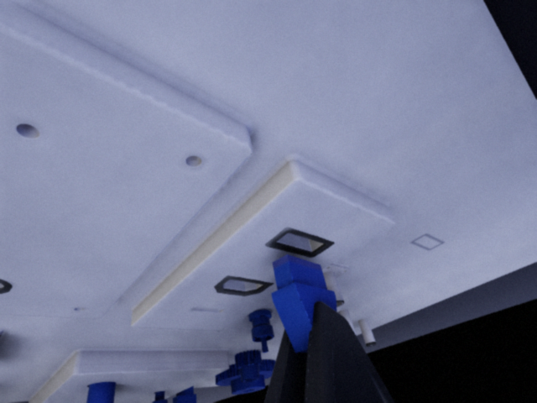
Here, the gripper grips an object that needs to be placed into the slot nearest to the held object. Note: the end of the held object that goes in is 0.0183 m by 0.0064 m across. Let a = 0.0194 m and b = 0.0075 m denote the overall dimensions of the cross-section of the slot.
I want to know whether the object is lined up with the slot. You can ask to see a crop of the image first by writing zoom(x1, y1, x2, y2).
zoom(210, 190, 370, 350)
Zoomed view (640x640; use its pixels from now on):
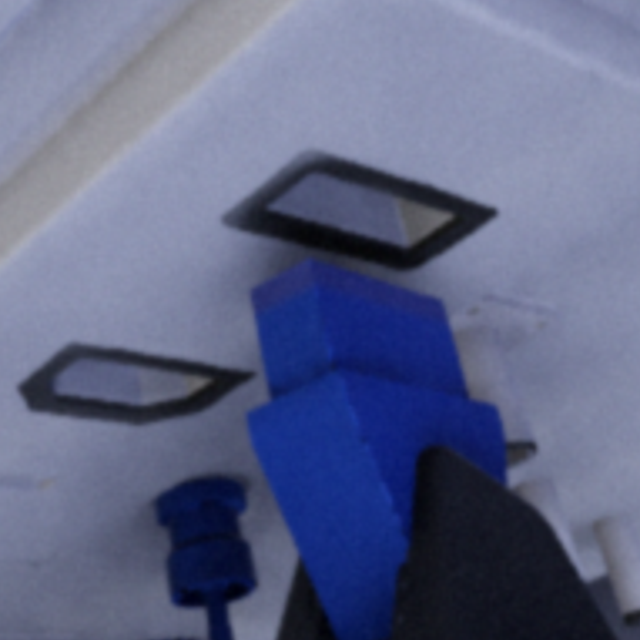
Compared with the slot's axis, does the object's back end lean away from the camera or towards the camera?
Away
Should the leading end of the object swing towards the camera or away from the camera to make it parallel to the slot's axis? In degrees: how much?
3° away
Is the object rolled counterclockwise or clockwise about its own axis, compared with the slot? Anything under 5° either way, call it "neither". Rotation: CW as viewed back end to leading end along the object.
Clockwise
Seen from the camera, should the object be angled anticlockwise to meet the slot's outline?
Yes
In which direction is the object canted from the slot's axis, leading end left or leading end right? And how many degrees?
1° right
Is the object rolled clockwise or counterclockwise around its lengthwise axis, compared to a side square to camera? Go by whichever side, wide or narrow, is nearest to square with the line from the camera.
Counterclockwise
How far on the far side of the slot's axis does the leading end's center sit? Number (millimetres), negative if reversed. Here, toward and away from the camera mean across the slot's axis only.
-1.8
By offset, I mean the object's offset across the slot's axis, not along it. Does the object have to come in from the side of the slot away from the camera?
No
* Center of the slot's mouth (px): x=365, y=216
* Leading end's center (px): x=350, y=295
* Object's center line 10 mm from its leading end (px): x=378, y=413
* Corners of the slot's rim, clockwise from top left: x=255, y=214, x=314, y=170, x=468, y=218, x=409, y=257
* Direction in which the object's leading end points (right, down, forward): [-0.17, -0.81, 0.56]
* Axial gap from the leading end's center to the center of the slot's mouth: 7.7 mm
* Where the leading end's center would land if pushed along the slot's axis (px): x=330, y=215
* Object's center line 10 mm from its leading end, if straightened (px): x=379, y=411
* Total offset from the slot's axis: 3.5 mm
